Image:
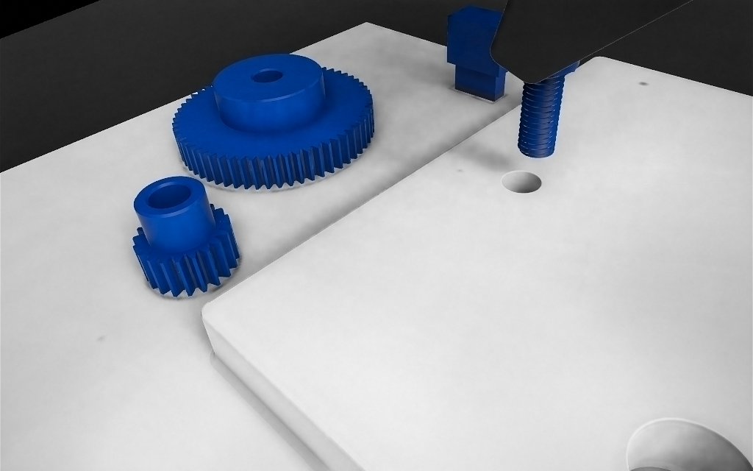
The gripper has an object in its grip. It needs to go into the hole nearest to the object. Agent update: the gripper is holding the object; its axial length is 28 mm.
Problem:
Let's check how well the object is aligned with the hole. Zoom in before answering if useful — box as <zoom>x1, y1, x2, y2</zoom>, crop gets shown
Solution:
<zoom>450, 40, 650, 240</zoom>
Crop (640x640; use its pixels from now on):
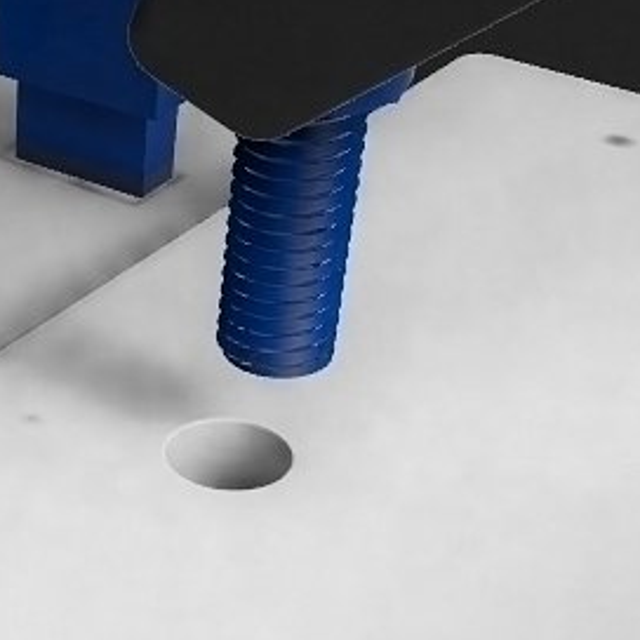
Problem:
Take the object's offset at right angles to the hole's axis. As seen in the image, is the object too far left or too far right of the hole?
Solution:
Too far right
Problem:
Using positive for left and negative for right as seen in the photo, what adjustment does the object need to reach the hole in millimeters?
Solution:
+2 mm
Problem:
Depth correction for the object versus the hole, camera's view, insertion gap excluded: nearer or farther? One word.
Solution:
nearer
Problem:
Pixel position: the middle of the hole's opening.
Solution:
[228, 452]
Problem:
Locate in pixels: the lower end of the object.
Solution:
[274, 347]
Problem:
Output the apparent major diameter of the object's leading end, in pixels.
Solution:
119 px
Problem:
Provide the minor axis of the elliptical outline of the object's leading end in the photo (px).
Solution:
62 px
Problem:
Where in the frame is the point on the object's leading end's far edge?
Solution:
[277, 316]
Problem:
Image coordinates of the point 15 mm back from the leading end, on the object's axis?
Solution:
[298, 152]
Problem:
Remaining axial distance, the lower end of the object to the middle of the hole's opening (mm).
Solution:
9 mm
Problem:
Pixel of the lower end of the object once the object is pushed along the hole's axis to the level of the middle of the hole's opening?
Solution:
[261, 447]
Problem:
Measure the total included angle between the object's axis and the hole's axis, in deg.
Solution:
1 degree
